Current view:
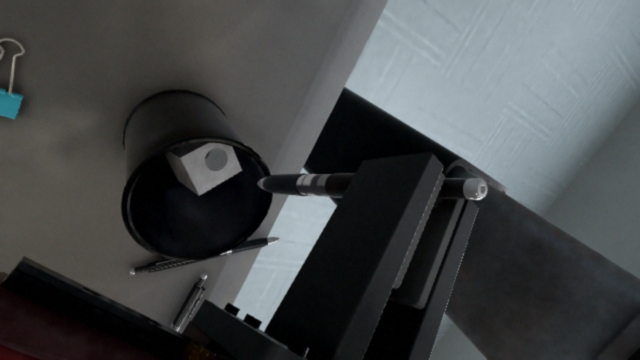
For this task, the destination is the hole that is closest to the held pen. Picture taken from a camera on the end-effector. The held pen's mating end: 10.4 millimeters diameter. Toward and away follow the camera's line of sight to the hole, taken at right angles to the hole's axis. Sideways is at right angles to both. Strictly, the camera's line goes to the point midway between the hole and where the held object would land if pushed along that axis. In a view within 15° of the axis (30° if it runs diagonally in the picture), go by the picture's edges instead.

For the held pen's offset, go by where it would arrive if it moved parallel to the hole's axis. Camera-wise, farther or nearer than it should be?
Farther
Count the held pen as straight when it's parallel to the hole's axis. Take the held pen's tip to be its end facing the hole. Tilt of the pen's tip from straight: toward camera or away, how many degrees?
Away, 13.2°
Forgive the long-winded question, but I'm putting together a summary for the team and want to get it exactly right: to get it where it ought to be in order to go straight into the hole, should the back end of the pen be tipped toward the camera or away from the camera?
Away
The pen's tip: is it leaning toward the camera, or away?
away
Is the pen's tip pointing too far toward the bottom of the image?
Yes
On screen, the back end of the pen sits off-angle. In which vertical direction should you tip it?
Down
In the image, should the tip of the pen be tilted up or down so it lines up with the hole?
up
